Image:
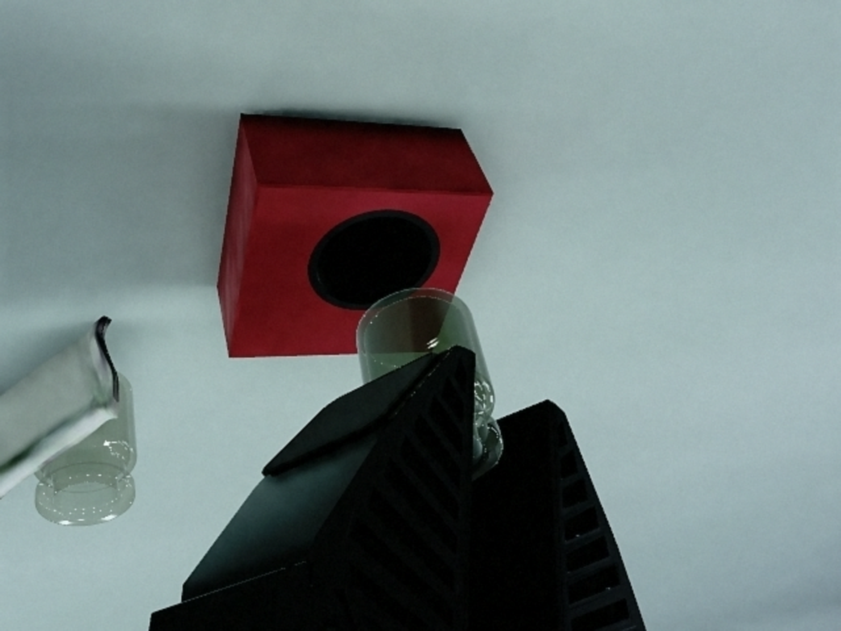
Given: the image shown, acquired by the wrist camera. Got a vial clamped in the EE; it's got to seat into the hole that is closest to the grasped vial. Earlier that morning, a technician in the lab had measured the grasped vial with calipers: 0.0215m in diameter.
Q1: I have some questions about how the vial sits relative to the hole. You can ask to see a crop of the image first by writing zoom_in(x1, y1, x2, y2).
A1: zoom_in(260, 190, 510, 440)
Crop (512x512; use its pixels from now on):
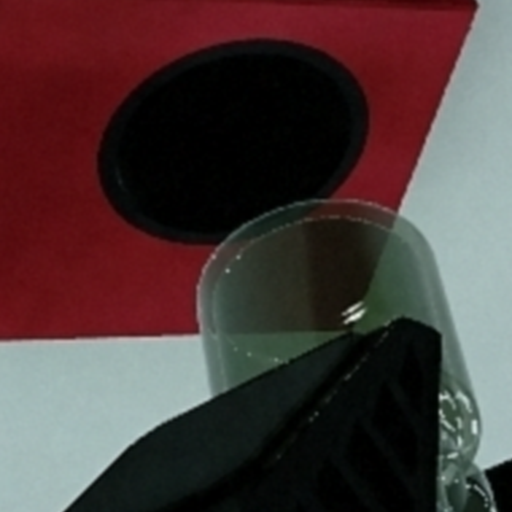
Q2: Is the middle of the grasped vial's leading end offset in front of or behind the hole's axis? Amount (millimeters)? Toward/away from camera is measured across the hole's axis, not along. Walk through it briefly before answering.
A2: Leading end at x=316, y=284, hole at x=235, y=147
Gap along the axis ≈ 16.3 mm
Pushed straight in, it lands at x=271, y=158
Its miss has a component of 22.8 px away from the viewer
Scale that way ≈ 7.47 px/mm
Offset = 22.8 / 7.47 = 3.1 mm
Final answer: 3.1 mm behind
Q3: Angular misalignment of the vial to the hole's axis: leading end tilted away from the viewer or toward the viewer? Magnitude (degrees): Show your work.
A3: Leading end at x=316, y=284
10 mm back along its center line: x=334, y=368
If it were straight, that would be at x=347, y=369
The difference has a component of 4.3 px toward the viewer
At about 7.09 px/mm, that's 4.3 / 7.09 = 0.6 mm
Its tail end leans asin(0.6 / 10) = 3° that way, so its leading end points away from the viewer
Final answer: 3° away
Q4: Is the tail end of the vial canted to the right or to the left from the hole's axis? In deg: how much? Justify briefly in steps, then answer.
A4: Leading end at x=316, y=284
10 mm back along its center line: x=334, y=368
If it were straight, that would be at x=347, y=369
The difference has a component of 11.5 px to the left
At about 11.82 px/mm, that's 11.5 / 11.82 = 1.0 mm
Its tail end leans asin(1.0 / 10) = 6° that way, so its leading end points to the right
Final answer: 6° left
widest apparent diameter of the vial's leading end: 243 px
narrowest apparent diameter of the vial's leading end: 165 px
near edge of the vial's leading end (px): x=288, y=201
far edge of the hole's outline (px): x=263, y=223
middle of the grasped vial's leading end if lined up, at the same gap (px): x=279, y=273
